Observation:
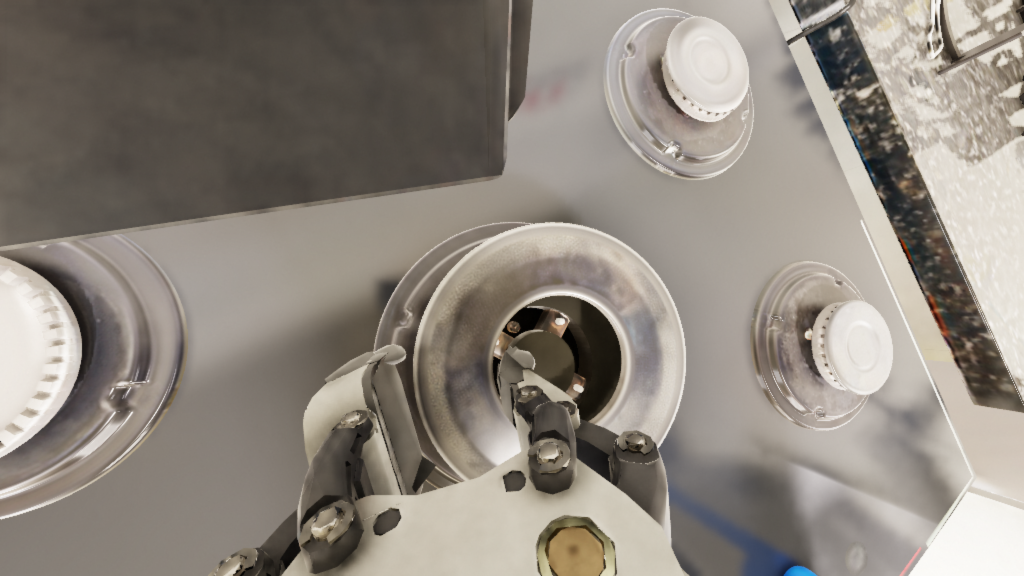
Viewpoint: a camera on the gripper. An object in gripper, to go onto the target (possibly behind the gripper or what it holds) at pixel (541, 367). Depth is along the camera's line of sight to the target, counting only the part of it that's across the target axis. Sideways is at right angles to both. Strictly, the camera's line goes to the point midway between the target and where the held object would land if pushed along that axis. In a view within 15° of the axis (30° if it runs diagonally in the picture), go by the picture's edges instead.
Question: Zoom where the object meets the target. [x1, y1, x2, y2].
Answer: [320, 86, 810, 576]
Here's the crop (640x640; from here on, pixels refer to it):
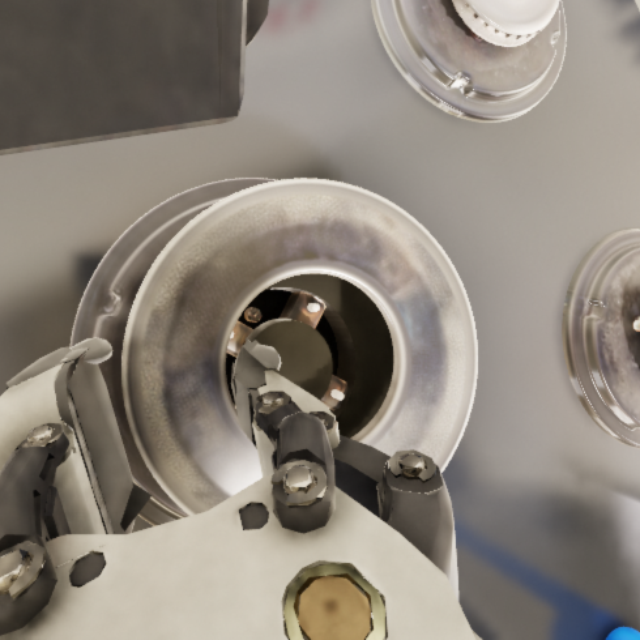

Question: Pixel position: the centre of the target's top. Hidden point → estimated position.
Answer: (289, 367)

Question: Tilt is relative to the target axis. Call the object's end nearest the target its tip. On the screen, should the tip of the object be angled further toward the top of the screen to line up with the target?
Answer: No

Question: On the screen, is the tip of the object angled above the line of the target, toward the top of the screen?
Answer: Yes

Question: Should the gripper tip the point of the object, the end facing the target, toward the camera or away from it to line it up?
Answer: Toward the camera

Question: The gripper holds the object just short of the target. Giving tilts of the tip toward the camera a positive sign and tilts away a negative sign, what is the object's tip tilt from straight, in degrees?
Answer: -3°

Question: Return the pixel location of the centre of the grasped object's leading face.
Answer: (312, 361)

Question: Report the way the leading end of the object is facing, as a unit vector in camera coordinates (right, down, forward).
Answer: [-0.18, 0.03, 0.98]

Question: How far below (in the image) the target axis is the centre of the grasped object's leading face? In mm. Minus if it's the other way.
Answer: -5.7

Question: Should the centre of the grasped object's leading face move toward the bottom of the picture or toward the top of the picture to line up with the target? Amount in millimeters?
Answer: down, 5.7 mm

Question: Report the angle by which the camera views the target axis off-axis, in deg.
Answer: 22°

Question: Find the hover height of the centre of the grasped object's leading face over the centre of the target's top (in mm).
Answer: 22.8 mm

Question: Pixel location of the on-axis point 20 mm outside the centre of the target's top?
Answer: (307, 375)

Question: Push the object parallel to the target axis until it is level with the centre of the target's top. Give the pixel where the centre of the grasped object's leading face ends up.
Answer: (291, 353)

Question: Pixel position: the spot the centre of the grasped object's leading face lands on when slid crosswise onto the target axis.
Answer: (310, 377)

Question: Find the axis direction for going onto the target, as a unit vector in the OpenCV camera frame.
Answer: [-0.25, 0.09, 0.96]

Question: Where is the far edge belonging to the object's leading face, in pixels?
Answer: (462, 424)

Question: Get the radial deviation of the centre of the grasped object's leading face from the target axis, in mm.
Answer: 5.9 mm
